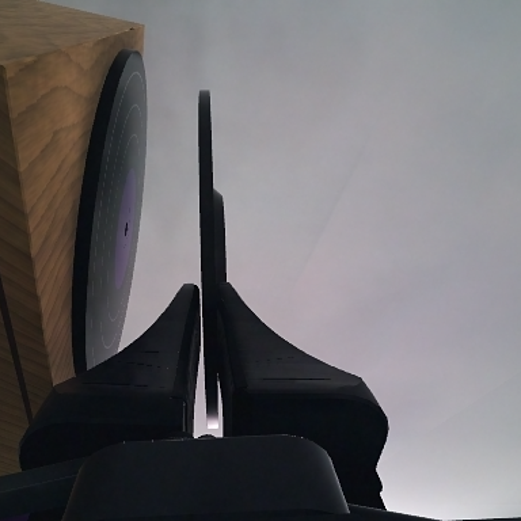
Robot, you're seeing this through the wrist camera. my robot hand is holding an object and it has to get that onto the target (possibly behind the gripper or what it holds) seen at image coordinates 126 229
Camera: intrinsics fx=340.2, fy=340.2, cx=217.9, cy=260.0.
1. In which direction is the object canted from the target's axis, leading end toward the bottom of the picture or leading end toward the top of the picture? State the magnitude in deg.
9° down
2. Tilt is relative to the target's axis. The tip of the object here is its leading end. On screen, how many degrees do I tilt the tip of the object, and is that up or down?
9°, up
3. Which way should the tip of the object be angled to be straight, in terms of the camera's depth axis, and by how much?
Toward the camera, 7°
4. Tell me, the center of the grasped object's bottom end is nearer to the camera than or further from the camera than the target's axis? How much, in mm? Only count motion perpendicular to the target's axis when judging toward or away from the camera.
Unclear from this view: probably between 17.0 mm nearer and 5.0 mm further. A closer look or another angle would help.
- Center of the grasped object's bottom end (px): (205, 259)
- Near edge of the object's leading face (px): (200, 272)
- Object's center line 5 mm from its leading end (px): (215, 259)
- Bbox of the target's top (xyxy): [85, 51, 147, 396]
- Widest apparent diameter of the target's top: 347 px
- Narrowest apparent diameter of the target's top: 47 px
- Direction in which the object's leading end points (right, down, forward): [-1.00, 0.03, -0.02]
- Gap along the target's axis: 39.5 mm
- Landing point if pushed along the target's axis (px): (123, 249)
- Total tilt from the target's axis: 11°
